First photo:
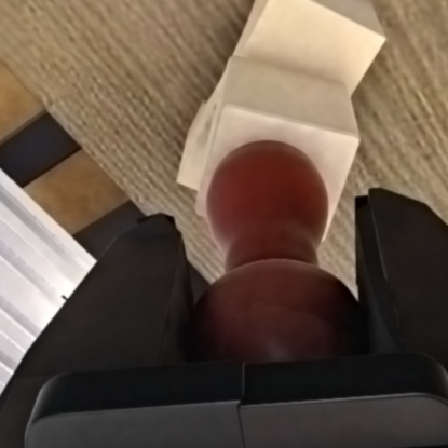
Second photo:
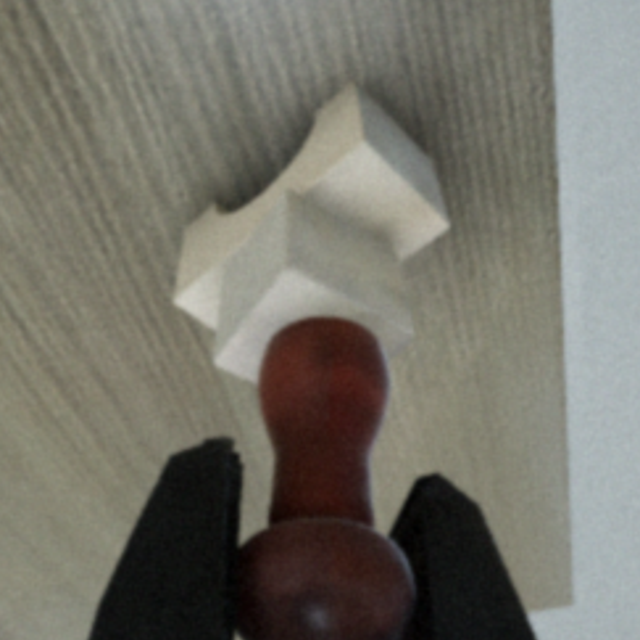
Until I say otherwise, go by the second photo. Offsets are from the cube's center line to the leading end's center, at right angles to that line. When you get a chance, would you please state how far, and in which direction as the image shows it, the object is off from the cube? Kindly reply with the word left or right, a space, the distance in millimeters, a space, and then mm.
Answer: right 2.4 mm

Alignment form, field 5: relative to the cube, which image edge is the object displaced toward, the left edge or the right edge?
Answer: Right edge

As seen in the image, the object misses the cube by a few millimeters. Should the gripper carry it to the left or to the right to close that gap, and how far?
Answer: To the left, 2.4 mm

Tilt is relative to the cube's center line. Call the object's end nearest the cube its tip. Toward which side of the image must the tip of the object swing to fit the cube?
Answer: Left

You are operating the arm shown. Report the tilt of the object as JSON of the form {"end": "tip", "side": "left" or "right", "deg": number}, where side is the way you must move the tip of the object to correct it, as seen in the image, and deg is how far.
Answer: {"end": "tip", "side": "left", "deg": 3.6}

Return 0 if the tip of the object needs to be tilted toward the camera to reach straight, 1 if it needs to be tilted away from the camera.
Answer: 1

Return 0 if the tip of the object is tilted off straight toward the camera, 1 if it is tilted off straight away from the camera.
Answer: 0

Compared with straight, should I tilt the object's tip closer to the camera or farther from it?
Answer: Farther from the camera.
